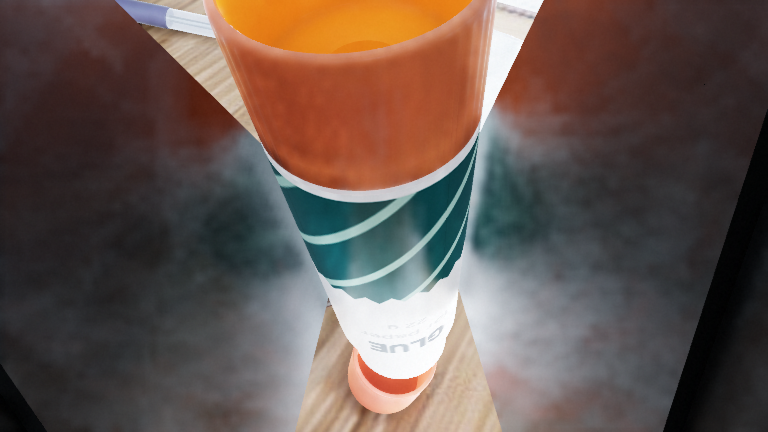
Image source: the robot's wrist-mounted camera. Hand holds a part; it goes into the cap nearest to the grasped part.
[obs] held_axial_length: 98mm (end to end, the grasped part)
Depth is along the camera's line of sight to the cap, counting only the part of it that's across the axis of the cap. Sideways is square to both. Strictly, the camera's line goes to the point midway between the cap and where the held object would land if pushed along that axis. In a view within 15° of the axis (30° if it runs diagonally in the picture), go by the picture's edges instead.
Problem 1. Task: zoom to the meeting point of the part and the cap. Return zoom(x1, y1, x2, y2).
zoom(270, 42, 660, 432)
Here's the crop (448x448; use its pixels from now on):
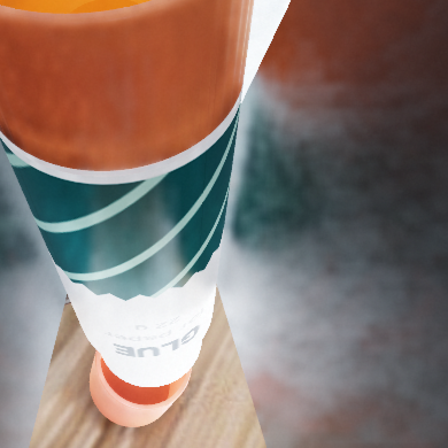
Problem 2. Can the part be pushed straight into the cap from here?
Not yet. Swing the part's back end 10.9° right and 6.3° away from the camera, pivoting on its lower end. Move the part 1.7 mm right and 4.5 mm away from the camera. Then slide it straight in.
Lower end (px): [149, 333]
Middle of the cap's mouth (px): [144, 359]
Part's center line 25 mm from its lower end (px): [143, 289]
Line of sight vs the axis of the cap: 19.5°
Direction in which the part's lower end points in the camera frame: [0.08, 0.54, 0.84]
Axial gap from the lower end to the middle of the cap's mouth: 28.9 mm
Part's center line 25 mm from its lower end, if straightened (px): [172, 288]
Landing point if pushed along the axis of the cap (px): [131, 370]
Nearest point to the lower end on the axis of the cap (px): [164, 321]
